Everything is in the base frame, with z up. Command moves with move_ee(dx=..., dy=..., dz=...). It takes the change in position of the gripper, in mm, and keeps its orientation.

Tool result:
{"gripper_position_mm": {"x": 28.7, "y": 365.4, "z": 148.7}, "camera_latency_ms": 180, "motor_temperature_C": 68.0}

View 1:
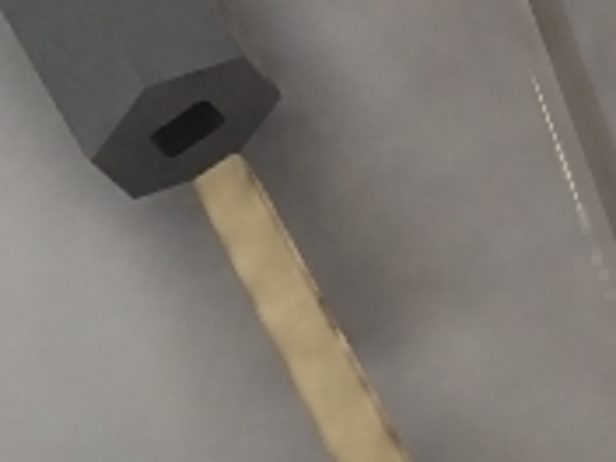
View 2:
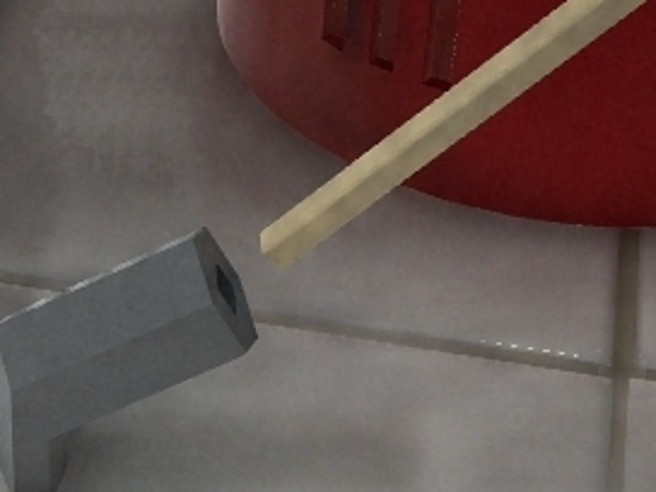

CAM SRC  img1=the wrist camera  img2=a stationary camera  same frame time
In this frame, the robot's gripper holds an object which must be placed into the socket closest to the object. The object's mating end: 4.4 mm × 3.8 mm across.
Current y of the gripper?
365.4
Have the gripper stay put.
move_ee(dx=0.0, dy=0.0, dz=0.0)
